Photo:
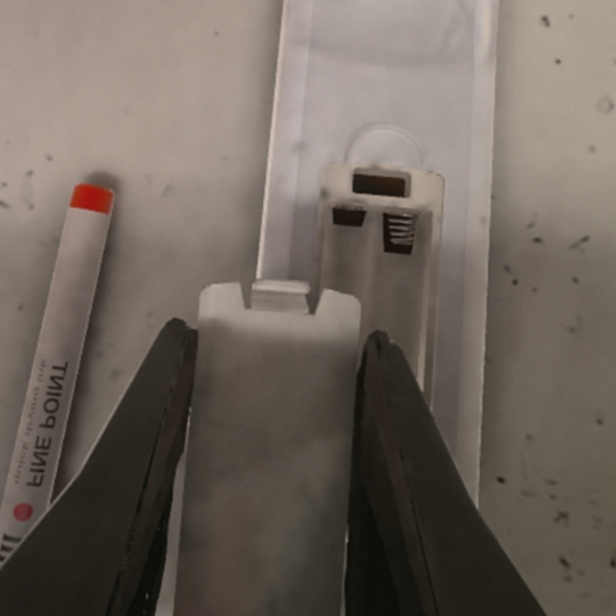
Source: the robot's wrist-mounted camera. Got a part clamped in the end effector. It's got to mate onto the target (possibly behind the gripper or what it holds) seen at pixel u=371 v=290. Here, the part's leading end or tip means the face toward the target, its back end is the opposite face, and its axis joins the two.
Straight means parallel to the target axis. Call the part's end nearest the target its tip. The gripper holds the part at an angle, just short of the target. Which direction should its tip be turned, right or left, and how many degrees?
Right, 4 degrees
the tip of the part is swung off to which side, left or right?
left
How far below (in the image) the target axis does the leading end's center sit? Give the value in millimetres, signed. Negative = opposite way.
0.2
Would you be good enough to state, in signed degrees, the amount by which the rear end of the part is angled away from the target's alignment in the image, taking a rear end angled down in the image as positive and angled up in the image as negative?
+4°
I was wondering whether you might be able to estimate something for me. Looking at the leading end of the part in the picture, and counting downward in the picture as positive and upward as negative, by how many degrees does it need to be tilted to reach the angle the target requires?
+4°
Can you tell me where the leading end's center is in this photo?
(278, 292)
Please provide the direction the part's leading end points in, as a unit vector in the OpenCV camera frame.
[-0.05, 0.07, 1.00]
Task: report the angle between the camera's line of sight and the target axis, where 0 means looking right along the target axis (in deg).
7°
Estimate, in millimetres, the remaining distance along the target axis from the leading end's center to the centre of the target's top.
Hard to tell from nearly end-on: about 13 to 29 mm. A look from the side would settle it.
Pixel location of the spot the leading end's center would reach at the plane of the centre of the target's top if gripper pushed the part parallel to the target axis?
(279, 291)
